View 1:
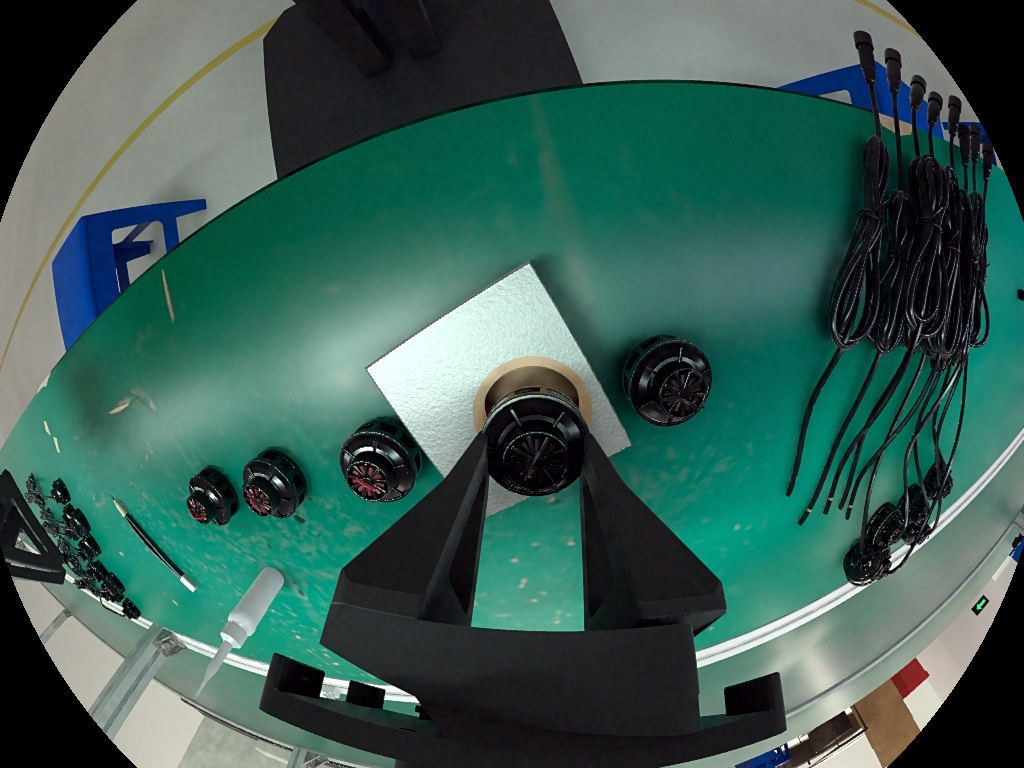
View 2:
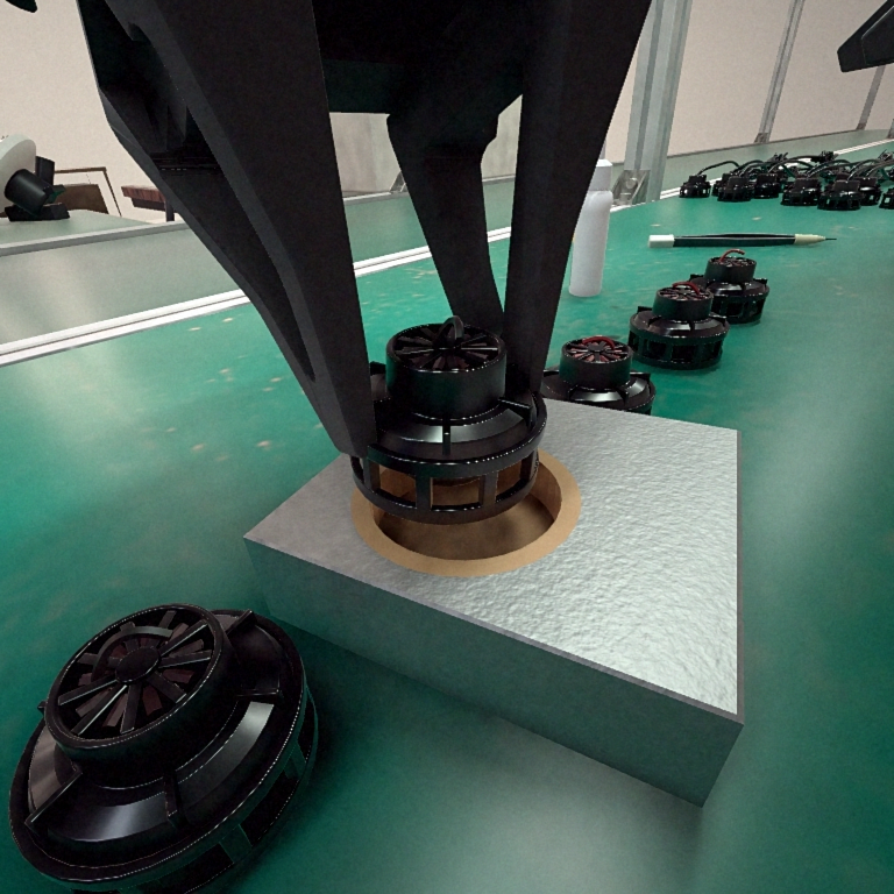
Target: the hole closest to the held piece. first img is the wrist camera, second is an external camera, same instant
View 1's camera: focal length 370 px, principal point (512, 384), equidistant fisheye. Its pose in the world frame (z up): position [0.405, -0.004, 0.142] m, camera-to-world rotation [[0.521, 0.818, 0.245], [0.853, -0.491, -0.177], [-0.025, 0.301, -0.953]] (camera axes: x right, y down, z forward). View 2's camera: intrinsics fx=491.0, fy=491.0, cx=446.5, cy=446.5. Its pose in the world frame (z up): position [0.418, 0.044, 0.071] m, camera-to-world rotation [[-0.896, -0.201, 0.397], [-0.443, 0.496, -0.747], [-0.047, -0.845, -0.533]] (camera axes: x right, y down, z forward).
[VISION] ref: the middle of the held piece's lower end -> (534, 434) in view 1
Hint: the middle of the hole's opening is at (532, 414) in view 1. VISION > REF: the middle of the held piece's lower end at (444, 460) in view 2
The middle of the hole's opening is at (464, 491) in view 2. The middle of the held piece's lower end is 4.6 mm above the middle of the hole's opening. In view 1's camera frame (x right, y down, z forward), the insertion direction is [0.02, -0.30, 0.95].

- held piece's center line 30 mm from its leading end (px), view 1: (536, 468)
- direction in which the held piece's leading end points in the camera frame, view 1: [0.05, -0.22, 0.97]
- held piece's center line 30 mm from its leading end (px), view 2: (446, 323)
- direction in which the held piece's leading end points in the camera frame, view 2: [-0.02, 0.81, 0.58]
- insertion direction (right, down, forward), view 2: [0.05, 0.85, 0.53]
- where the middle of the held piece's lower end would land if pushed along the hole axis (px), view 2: (445, 478)
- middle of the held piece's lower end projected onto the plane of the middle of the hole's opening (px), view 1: (534, 429)
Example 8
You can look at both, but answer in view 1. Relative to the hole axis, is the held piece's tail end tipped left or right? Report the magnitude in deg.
left, 0.7°
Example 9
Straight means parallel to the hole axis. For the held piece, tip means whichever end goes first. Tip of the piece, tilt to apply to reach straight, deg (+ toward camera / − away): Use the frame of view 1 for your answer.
5.0°
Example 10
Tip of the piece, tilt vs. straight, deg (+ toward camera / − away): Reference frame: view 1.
-5.0°
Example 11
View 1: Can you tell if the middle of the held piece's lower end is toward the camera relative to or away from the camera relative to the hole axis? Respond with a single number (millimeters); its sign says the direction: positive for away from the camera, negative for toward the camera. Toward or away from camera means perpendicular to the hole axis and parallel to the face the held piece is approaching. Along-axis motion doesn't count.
6.1
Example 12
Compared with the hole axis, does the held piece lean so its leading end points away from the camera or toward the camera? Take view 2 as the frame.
away
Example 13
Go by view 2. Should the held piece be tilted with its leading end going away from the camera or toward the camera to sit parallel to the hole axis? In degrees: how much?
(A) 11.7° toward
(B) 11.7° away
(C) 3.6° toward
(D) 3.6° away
C
